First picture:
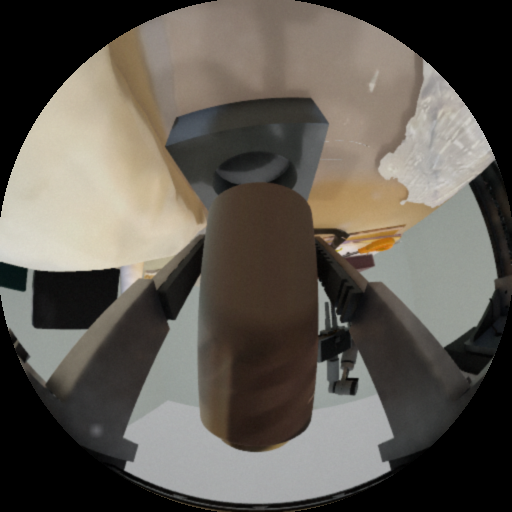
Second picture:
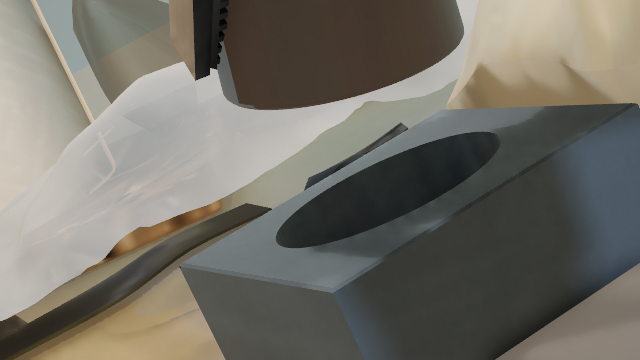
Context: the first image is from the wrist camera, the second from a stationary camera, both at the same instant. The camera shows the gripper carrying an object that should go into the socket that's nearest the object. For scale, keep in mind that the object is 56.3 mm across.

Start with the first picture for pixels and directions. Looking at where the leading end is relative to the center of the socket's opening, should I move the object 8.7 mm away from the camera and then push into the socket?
Not yet. Tilt the object's back end 6 degrees right and 10 degrees away from the camera, pivoting on its leading end. Then make that move, and push it straight in.
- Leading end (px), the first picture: (260, 218)
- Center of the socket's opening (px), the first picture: (255, 182)
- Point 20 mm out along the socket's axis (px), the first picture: (258, 207)
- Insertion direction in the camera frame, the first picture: [-0.09, -0.96, 0.26]
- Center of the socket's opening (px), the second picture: (387, 188)
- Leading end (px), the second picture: (344, 64)
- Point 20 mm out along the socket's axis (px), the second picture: (351, 112)
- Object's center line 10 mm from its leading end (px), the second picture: (333, 23)
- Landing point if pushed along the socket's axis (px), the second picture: (402, 190)
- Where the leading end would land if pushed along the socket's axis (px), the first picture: (254, 174)
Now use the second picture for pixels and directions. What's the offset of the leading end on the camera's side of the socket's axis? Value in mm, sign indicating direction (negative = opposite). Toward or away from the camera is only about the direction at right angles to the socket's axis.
8.2
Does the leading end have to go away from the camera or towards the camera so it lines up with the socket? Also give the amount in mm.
Away, 8.2 mm
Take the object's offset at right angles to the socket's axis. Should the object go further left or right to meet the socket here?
left
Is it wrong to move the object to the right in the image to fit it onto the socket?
Yes
